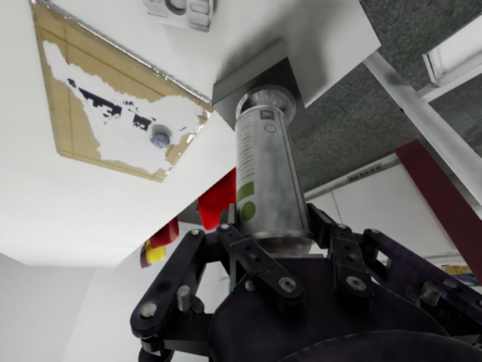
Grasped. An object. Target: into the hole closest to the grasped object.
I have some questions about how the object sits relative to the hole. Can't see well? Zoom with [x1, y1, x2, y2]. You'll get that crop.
[110, 70, 390, 350]
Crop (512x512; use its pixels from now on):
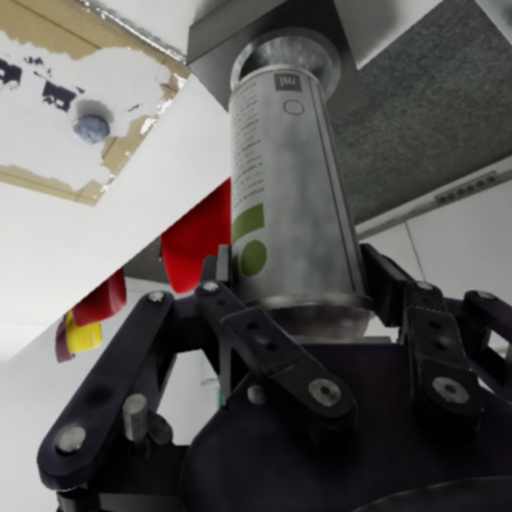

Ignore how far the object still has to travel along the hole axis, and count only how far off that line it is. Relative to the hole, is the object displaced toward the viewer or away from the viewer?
Toward the viewer

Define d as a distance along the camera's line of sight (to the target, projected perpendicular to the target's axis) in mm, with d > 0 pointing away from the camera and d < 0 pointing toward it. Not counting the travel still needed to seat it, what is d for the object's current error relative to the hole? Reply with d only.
-4.5

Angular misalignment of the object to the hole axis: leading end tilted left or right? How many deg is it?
0 degrees

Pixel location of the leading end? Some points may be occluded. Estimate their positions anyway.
(275, 106)

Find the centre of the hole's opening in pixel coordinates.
(284, 81)

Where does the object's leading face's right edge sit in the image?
(324, 97)

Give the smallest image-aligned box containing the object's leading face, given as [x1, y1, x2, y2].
[228, 64, 323, 139]

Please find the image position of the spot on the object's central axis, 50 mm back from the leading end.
(282, 163)

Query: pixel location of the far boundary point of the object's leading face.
(281, 138)

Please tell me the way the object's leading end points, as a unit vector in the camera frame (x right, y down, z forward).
[-0.02, -0.85, 0.52]

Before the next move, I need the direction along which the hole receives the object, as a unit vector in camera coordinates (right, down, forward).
[-0.03, -0.85, 0.52]

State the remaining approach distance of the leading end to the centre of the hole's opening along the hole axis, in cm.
2.97 cm

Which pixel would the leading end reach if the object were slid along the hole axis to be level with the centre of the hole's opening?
(272, 78)

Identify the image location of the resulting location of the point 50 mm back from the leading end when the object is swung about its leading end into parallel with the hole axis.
(283, 163)
